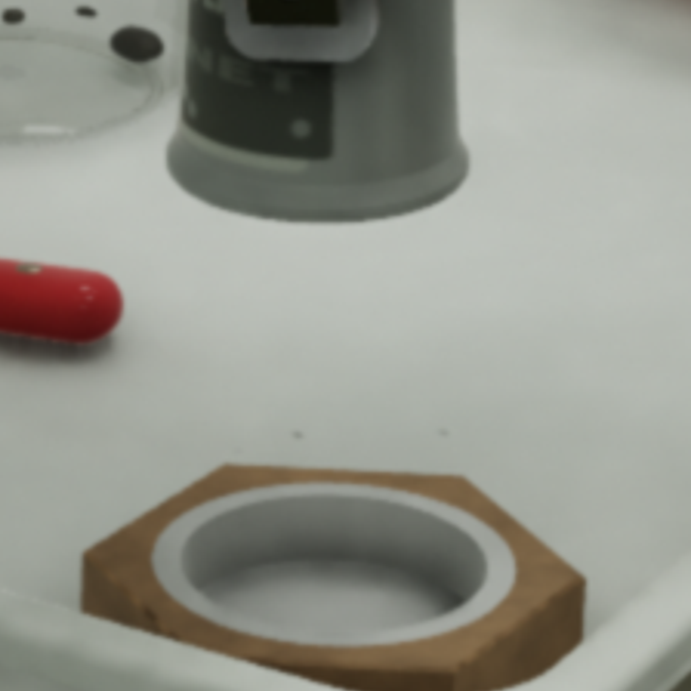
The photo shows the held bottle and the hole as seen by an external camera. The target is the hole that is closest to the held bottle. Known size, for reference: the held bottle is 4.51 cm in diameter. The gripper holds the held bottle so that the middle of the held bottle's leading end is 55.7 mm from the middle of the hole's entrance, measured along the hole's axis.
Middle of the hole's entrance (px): (334, 562)
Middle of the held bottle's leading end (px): (317, 168)
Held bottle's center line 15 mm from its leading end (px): (319, 73)
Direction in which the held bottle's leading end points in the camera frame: [-0.03, 0.91, 0.41]
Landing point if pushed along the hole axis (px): (305, 505)
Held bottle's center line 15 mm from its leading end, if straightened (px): (320, 74)
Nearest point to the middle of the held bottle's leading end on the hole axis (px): (347, 219)

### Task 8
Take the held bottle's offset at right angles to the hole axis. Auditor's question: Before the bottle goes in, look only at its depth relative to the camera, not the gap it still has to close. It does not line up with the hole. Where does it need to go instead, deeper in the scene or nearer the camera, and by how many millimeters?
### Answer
Nearer the camera, 18.9 mm

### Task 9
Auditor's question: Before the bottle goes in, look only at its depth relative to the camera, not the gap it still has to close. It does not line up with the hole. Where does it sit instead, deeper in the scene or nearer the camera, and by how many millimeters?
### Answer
Deeper in the scene, 18.9 mm

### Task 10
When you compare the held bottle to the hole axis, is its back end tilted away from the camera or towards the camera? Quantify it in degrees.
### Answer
Away, 1°

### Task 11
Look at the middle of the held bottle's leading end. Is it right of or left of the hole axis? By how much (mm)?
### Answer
Left, 4.7 mm
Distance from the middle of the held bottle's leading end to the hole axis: 19.5 mm
